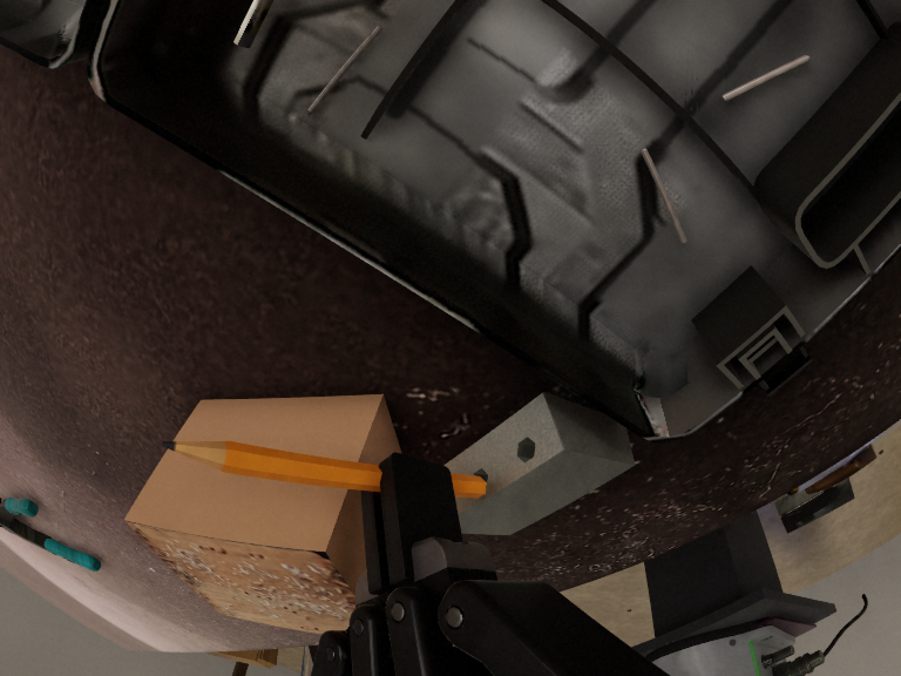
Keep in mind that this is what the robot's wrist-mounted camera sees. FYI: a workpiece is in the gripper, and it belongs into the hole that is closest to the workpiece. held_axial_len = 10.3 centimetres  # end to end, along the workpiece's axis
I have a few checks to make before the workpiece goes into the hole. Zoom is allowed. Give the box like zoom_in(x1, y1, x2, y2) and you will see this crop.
zoom_in(420, 430, 540, 550)
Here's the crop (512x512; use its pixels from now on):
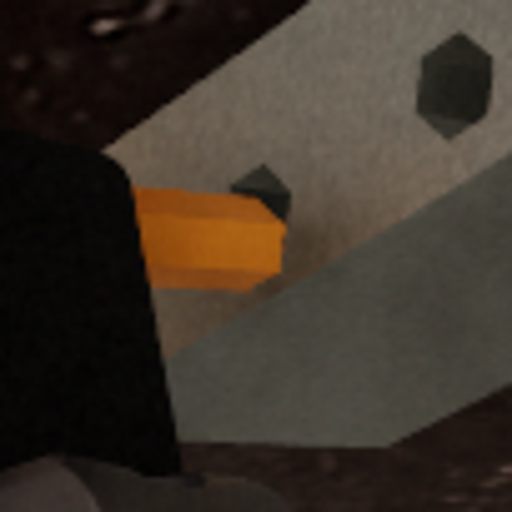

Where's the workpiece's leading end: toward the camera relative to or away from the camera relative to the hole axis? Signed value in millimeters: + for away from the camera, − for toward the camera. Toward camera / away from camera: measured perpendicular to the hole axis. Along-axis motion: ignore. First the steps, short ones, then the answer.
Leading end at (251, 244), hole at (256, 214)
Gap along the axis ≈ 7.1 mm
Pushed straight in, it lands at (313, 252)
Its miss has a component of 61.7 px toward the camera
Scale that way ≈ 8.19 px/mm
Offset = 61.7 / 8.19 = 7.5 mm
Final answer: -7.5
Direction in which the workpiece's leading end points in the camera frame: [0.73, 0.27, 0.63]
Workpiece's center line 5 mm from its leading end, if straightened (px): (206, 238)
